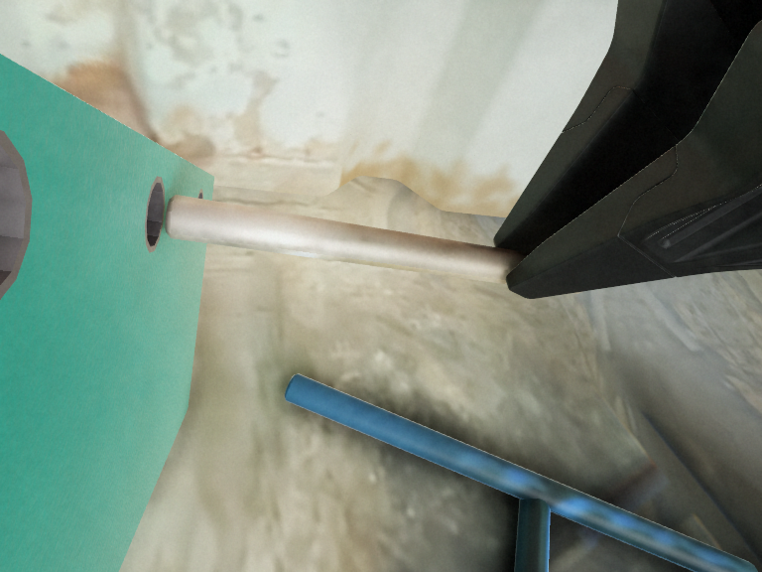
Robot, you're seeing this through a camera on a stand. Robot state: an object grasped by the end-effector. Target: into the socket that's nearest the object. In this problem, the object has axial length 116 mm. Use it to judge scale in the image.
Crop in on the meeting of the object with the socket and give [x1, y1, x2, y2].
[130, 120, 340, 330]
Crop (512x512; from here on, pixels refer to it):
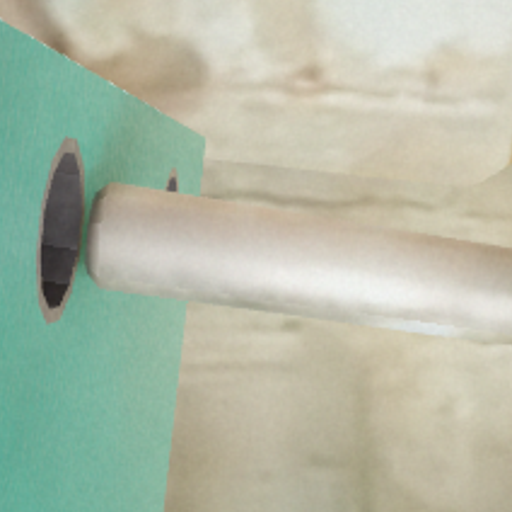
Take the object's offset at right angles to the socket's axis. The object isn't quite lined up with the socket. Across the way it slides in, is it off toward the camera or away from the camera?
away
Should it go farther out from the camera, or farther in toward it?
Farther in toward the camera, 7 mm.
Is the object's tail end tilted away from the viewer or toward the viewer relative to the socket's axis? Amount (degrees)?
Away, 4.4°
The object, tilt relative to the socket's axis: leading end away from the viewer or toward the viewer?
Toward
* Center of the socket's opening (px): (62, 231)
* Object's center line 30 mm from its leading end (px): (415, 282)
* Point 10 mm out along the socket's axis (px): (184, 249)
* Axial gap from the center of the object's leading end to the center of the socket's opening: 1 mm
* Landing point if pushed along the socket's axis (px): (80, 231)
